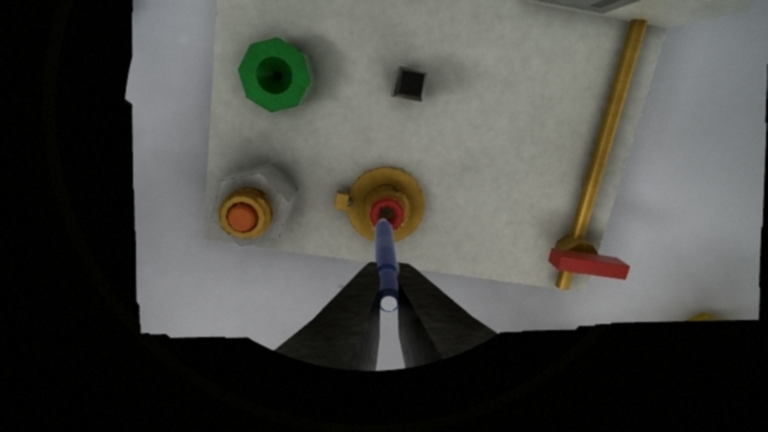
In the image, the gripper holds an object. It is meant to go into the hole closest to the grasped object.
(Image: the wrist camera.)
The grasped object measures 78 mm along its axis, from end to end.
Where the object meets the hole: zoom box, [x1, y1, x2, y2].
[350, 170, 450, 270]
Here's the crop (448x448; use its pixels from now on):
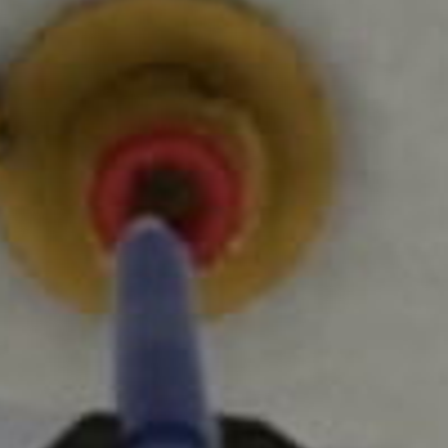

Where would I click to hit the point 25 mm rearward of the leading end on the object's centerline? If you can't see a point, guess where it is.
[154, 316]

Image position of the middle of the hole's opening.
[166, 204]

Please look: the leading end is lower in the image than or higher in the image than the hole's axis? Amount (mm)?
4.8 mm higher

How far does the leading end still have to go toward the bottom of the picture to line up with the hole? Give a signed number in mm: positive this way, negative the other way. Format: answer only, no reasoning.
+4.8

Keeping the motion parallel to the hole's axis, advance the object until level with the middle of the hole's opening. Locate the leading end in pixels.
[140, 164]

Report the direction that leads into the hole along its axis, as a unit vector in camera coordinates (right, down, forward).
[-0.03, -0.27, 0.96]

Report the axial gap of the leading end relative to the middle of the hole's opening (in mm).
27.9

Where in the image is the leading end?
[147, 232]

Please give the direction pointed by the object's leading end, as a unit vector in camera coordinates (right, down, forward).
[-0.02, -0.29, 0.96]

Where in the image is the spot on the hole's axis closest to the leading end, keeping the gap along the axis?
[176, 277]
